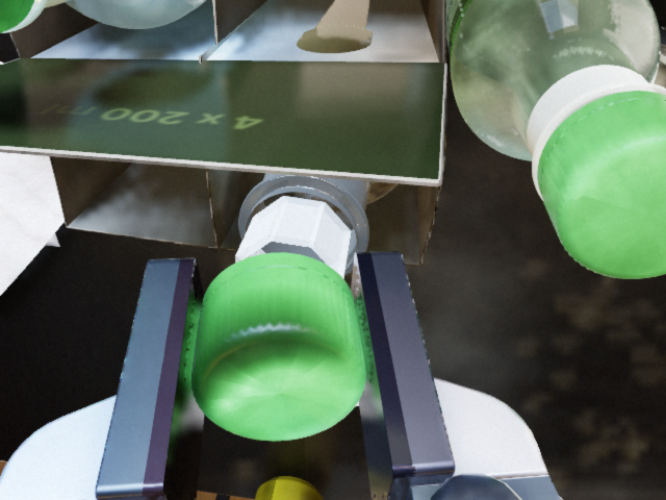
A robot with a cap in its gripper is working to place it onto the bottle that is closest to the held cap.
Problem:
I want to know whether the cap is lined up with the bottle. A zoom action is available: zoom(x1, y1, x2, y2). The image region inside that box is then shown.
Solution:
zoom(150, 190, 390, 430)
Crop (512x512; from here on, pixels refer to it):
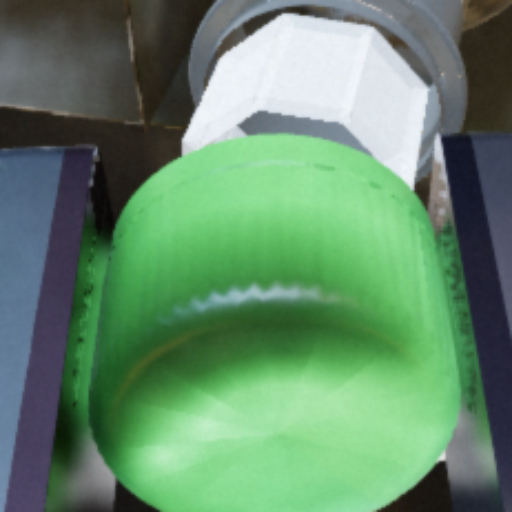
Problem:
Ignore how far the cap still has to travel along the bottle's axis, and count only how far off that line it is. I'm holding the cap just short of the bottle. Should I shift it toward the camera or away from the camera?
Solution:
I should shift it toward the camera.
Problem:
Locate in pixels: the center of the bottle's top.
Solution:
(294, 196)
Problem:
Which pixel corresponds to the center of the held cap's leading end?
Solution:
(275, 262)
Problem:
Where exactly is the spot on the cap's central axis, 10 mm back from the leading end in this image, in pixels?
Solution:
(277, 356)
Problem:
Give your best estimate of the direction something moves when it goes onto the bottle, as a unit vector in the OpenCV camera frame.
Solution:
[0.13, -0.58, 0.81]
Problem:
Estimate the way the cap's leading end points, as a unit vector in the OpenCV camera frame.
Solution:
[-0.09, -0.58, 0.81]
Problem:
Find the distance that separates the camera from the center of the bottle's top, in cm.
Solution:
9.4 cm
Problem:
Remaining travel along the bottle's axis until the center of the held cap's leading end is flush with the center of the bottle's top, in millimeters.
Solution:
6 mm
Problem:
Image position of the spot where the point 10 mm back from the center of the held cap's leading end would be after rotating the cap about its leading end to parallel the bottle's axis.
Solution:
(246, 355)
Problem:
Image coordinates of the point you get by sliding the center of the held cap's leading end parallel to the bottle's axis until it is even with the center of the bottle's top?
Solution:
(291, 210)
